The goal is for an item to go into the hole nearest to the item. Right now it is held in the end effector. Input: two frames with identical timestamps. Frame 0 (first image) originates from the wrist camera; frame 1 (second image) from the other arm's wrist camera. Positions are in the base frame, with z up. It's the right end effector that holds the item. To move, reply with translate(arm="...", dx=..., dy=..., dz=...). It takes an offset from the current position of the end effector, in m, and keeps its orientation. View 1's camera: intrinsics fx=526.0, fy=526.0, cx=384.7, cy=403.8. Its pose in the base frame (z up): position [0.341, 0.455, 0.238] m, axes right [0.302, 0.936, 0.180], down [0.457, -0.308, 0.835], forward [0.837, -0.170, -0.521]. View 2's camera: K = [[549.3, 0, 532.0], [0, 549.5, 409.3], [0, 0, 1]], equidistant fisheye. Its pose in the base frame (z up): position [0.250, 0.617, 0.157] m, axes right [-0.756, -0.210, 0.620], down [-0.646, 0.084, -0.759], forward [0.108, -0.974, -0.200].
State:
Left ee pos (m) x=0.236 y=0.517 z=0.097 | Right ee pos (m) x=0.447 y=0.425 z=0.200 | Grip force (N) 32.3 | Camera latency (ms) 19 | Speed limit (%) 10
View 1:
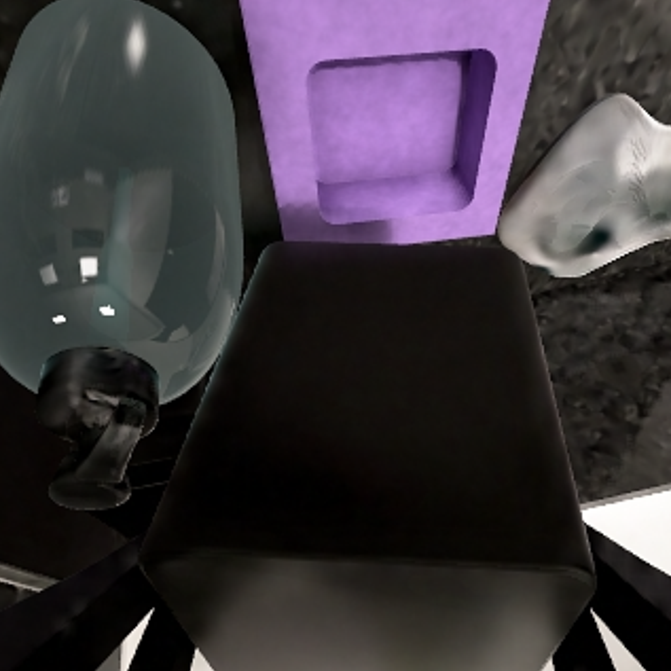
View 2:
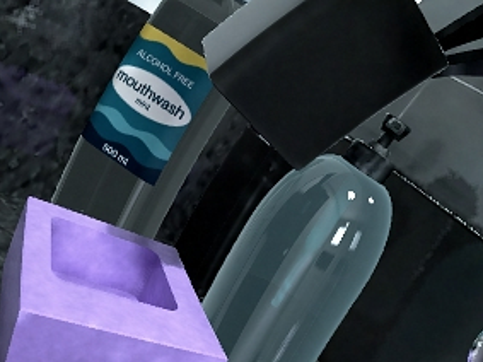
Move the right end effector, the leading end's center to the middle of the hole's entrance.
translate(arm="right", dx=0.007, dy=0.021, dz=-0.097)
